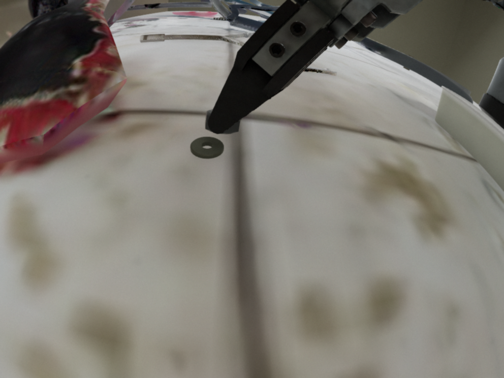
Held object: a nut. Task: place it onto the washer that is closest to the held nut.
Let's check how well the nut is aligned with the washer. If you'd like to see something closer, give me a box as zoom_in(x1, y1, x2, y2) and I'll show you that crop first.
zoom_in(170, 80, 280, 190)
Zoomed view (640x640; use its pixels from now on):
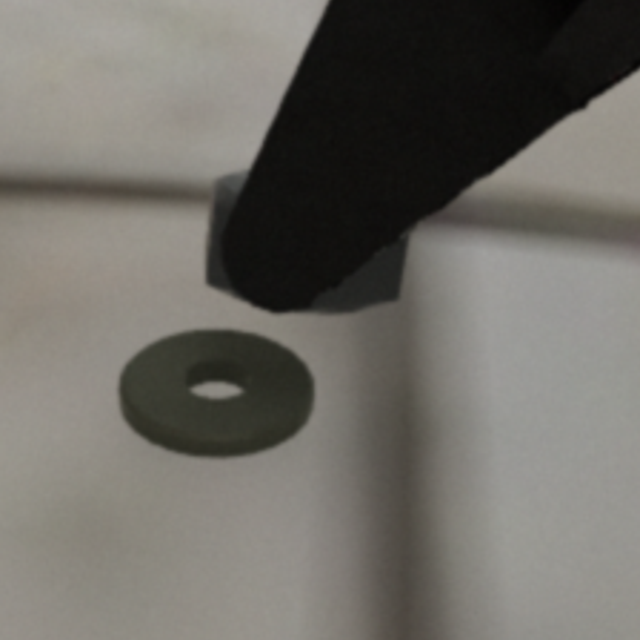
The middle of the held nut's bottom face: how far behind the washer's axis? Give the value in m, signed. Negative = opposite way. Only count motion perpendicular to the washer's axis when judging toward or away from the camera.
+0.0035
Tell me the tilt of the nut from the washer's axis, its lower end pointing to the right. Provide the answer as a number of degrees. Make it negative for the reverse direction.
-3
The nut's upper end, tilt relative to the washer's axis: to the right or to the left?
Right
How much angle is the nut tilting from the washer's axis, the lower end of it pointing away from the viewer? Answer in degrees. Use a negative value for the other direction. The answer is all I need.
-13
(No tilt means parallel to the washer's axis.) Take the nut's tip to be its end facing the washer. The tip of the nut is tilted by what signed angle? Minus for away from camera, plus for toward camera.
+13°
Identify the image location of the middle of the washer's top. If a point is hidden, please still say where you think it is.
(217, 378)
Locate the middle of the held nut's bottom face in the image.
(297, 285)
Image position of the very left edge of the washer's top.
(118, 375)
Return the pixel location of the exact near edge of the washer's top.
(211, 437)
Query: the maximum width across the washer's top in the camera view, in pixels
197 px
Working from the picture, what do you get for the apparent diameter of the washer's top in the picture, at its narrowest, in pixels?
111 px
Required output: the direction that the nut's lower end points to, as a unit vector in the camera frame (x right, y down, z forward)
[-0.17, 0.84, 0.51]
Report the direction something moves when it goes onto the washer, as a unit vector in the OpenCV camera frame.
[-0.14, 0.71, 0.69]
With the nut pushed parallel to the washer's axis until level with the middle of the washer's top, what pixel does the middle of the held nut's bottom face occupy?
(292, 358)
